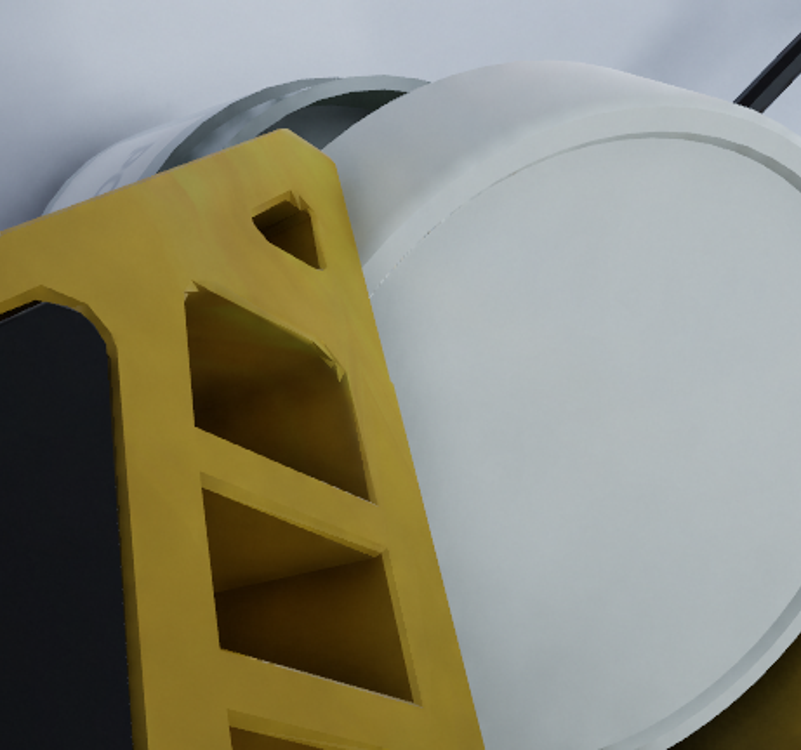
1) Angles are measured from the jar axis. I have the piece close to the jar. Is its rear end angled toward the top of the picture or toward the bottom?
Bottom
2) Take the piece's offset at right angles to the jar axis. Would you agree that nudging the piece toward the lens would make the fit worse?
Yes
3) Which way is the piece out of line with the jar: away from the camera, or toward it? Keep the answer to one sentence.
It is out of line toward the camera.
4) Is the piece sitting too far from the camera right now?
No
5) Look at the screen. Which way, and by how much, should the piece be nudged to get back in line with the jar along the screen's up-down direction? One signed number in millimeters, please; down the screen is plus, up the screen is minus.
-6.1 mm
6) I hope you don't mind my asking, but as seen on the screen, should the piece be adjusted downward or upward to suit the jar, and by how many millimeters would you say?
Upward, 6.1 mm
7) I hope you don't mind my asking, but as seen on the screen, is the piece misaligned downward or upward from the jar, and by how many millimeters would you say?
Downward, 6.1 mm
